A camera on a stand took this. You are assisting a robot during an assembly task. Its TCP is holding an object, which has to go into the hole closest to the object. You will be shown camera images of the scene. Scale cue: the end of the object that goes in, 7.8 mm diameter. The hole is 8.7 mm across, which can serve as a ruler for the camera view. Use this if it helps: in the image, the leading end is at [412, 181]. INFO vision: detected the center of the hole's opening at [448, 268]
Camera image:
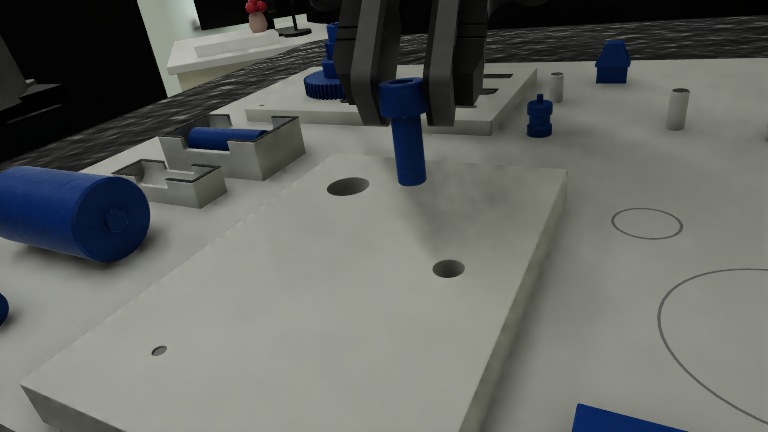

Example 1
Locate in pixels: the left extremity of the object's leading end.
[398, 183]
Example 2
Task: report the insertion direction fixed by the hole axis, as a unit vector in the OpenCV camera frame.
[0.12, 0.88, 0.47]
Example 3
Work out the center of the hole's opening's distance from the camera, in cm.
14.7 cm
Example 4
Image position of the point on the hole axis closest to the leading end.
[442, 188]
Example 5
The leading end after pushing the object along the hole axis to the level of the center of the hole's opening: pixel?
[420, 258]
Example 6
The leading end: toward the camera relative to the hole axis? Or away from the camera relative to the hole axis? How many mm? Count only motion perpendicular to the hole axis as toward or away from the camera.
away, 6.0 mm
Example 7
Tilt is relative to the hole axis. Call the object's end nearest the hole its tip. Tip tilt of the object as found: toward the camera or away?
As found, the tip is tilted 5° toward the camera.
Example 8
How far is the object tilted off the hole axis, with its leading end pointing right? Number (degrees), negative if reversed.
0
